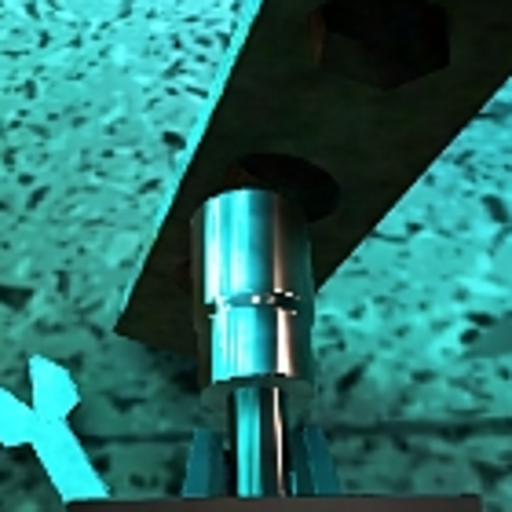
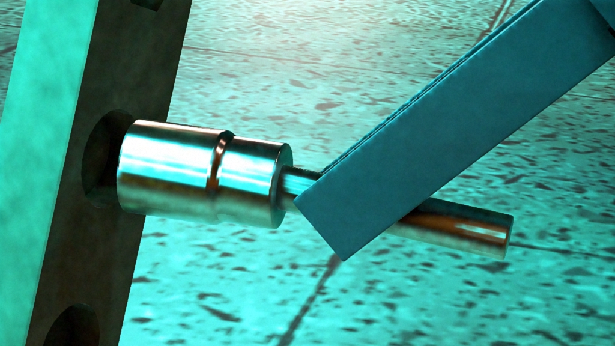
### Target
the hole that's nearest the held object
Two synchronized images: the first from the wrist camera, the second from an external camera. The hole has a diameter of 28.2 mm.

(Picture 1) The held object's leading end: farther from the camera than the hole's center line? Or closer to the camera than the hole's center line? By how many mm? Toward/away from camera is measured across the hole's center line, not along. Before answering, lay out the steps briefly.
Picture 1: leading end at (248, 220), hole at (280, 189)
Picture 2: leading end at (133, 165), hole at (111, 158)
Let g be the gap along the axis, d the offset away from picture 1's camera, and s the offset to the right in picture 1
s ≈ -5.6 mm
In picture 1 it looks 8.3 mm out along the axis: 0.83 g + 0.56 d + 0.01 s = 8.3
In picture 2 it looks 0.3 mm across the axis (down is positive): 0.97 d - 0.23 s = 0.3
Solving: g = 10.8 mm, d = -1.0 mm
Final answer: Closer, 1.0 mm
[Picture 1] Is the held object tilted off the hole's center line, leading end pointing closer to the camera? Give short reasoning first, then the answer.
If it were straight, the held object would be seen about 58° from end-on
It's seen about 57° from end-on
Its tail end leans 58 - 57 = 1° closer to the camera, so its leading end points farther from the camera
Final answer: No
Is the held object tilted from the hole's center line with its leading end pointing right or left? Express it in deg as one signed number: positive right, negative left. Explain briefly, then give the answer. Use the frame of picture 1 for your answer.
Leading end at (248, 220)
50 mm back along its center line: (260, 436)
If it were straight, that would be at (199, 431)
The difference has a component of 60.2 px right
At about 5.15 px/mm, that's 60.2 / 5.15 = 11.7 mm
Its tail end leans asin(11.7 / 50) = 14° that way, so its leading end points left
Final answer: -14
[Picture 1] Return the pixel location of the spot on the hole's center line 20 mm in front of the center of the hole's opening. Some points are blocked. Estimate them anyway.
(265, 262)
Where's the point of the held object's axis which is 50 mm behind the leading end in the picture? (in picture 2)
(311, 190)
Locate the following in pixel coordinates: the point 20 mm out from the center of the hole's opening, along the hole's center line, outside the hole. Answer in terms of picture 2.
(172, 173)
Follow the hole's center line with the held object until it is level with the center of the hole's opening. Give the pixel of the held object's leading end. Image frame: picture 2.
(100, 157)
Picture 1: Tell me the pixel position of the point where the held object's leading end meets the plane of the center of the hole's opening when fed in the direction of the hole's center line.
(257, 182)
